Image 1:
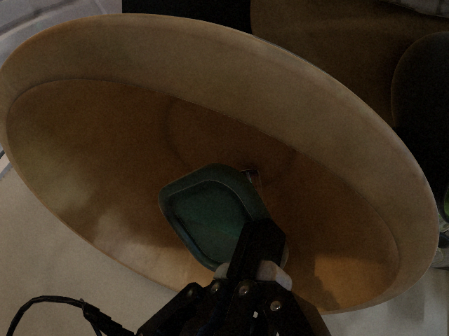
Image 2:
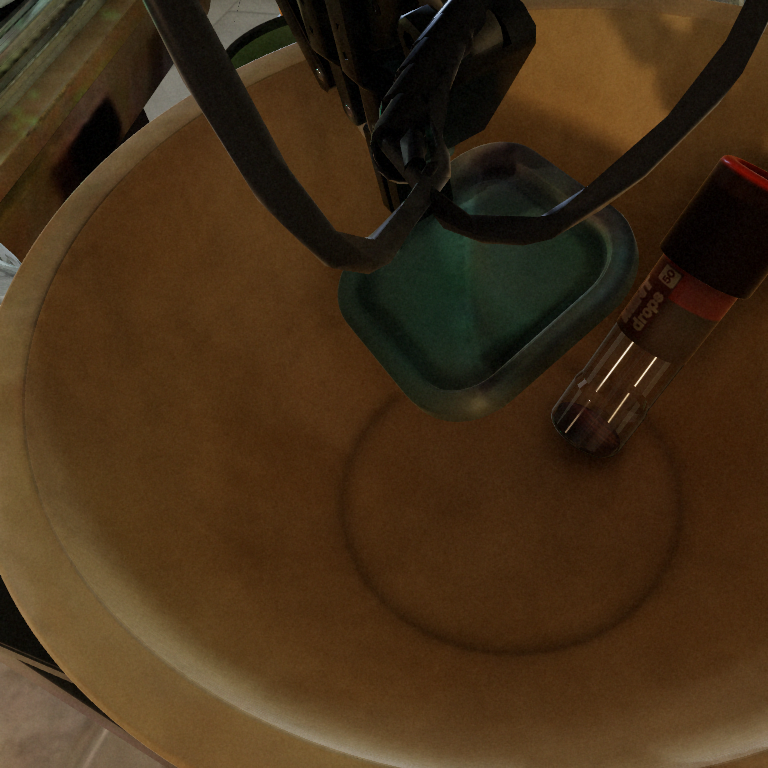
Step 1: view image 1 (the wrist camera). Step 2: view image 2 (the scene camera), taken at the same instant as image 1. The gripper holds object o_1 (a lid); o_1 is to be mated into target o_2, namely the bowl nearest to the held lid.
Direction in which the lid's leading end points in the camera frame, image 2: [0.45, 0.41, 0.79]
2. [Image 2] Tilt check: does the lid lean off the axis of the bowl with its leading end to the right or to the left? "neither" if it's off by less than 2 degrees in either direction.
Right
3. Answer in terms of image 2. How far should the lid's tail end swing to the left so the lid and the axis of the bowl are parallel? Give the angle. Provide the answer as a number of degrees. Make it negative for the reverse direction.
-18
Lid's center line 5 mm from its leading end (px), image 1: (215, 231)
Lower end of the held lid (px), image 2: (478, 278)
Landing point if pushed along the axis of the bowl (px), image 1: (227, 203)
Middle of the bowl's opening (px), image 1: (199, 204)
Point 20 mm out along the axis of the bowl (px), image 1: (191, 223)
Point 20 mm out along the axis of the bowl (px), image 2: (502, 334)
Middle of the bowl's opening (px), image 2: (504, 372)
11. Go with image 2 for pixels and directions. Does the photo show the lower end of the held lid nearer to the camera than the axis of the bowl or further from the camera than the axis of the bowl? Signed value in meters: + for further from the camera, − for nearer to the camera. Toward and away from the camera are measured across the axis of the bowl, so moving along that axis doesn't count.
0.026
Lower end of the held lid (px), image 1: (219, 227)
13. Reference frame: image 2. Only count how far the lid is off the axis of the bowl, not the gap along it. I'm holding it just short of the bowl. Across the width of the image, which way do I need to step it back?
To the right.
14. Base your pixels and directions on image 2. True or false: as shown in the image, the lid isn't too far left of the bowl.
False
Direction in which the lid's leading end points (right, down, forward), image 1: [0.50, -0.44, 0.75]
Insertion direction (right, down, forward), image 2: [0.15, 0.62, 0.77]
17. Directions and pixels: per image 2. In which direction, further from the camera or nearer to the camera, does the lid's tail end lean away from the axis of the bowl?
Nearer
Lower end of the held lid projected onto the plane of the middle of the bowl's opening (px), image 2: (481, 319)
